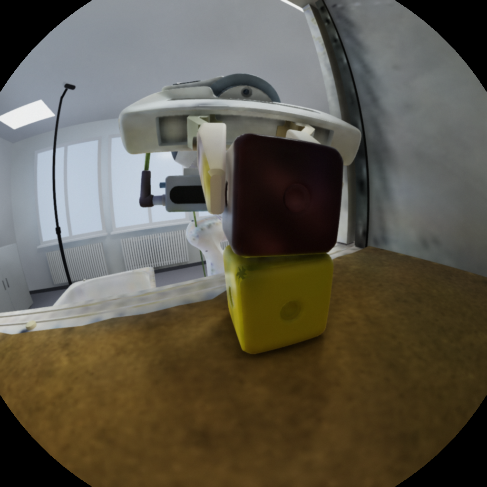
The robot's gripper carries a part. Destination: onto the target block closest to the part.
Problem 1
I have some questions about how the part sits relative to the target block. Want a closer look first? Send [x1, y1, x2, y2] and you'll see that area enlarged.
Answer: [210, 90, 430, 310]
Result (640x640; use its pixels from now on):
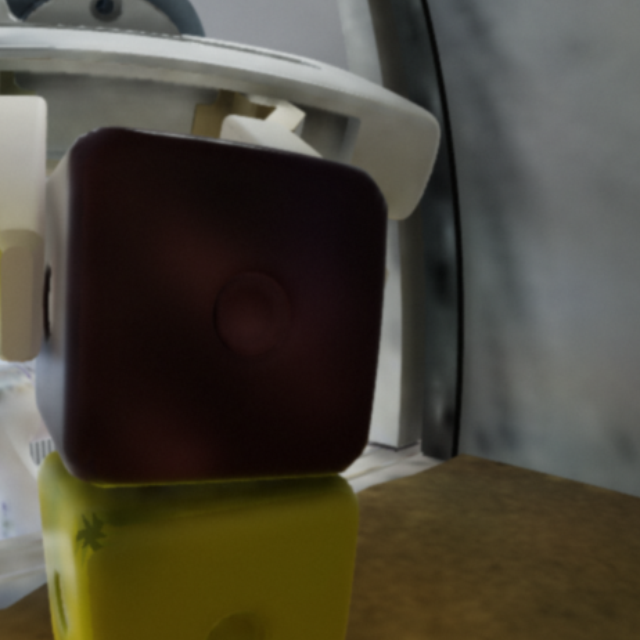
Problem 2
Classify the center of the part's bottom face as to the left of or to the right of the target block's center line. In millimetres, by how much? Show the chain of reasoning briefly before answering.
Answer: Leading end at (181, 443), target block at (184, 460)
Gap along the axis ≈ 2.3 mm
Pushed straight on, it lands at (182, 460)
Its miss has a component of 2.2 px to the left
Scale that way ≈ 7.54 px/mm
Offset = 2.2 / 7.54 = 0.3 mm
So: left, 0.3 mm
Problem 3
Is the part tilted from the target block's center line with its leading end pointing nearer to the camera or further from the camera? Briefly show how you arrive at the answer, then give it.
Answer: If it were straight, the part would be seen about 76° from end-on
It's seen about 75° from end-on
Its top leans 76 - 75 = 1° nearer to the camera, so its leading end points further from the camera
So: further
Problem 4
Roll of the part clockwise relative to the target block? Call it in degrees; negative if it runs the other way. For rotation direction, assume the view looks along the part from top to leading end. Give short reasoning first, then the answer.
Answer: Across its leading end, its midline runs from (50, 447) to (295, 440)
Matched to the target block, that would run from (50, 448) to (293, 439)
So it's rolled about 2° clockwise
So: 2
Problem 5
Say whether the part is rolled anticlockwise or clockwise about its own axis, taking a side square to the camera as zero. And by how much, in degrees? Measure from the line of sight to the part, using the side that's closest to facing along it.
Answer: anticlockwise, 21°
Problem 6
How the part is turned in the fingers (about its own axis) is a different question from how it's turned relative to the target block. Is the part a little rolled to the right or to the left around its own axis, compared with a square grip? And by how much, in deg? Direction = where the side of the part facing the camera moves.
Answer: right, 5°
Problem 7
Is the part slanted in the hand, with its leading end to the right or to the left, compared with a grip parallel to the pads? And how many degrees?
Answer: right, 1°
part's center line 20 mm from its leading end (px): (190, 289)
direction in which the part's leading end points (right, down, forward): [-0.03, 0.96, 0.27]
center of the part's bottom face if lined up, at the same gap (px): (184, 443)
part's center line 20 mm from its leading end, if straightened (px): (178, 289)
